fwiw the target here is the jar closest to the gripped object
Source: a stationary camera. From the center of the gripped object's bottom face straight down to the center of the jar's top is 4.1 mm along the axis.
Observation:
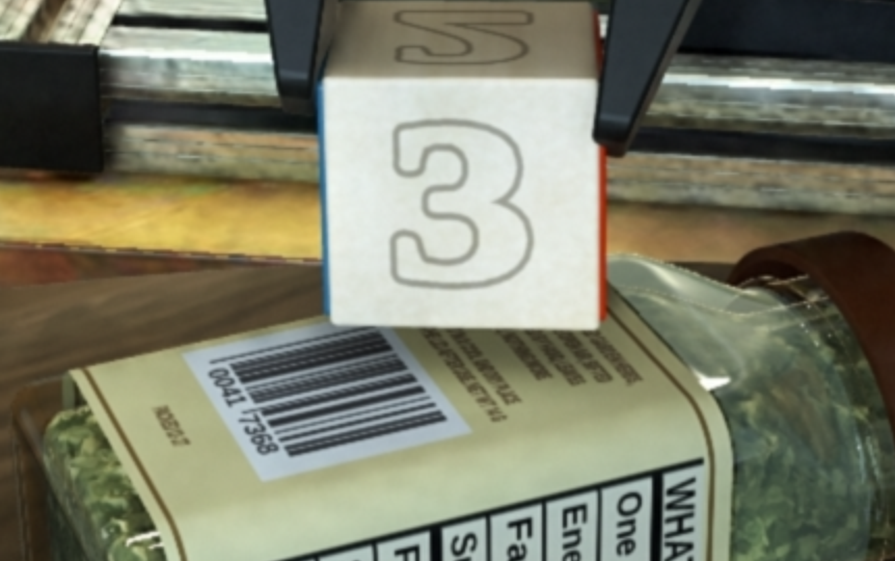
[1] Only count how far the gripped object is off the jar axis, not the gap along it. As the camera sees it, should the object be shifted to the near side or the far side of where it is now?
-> the near side
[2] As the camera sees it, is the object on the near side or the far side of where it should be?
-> the far side
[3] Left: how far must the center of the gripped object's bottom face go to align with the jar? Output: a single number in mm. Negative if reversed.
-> 1.0
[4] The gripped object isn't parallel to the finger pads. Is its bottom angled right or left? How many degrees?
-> 6° right
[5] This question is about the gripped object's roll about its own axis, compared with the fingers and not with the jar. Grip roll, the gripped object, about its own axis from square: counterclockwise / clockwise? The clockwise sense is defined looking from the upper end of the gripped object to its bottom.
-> counterclockwise
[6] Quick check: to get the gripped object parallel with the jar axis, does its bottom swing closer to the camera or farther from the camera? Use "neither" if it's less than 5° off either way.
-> farther
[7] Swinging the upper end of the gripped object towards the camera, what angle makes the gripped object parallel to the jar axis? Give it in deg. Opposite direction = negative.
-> 7
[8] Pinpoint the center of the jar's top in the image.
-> (456, 370)
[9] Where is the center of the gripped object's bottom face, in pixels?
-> (466, 279)
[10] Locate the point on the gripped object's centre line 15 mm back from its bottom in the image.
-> (466, 158)
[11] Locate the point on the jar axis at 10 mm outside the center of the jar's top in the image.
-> (457, 293)
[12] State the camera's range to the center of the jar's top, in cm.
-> 31.2 cm
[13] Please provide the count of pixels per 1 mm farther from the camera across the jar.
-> 4.7
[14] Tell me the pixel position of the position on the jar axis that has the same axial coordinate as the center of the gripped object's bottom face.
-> (456, 338)
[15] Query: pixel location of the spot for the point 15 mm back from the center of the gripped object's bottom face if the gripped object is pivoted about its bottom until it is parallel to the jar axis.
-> (467, 164)
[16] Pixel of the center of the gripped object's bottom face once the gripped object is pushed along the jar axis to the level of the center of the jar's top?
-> (465, 309)
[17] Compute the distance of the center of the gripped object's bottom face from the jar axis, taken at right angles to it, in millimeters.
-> 13.5
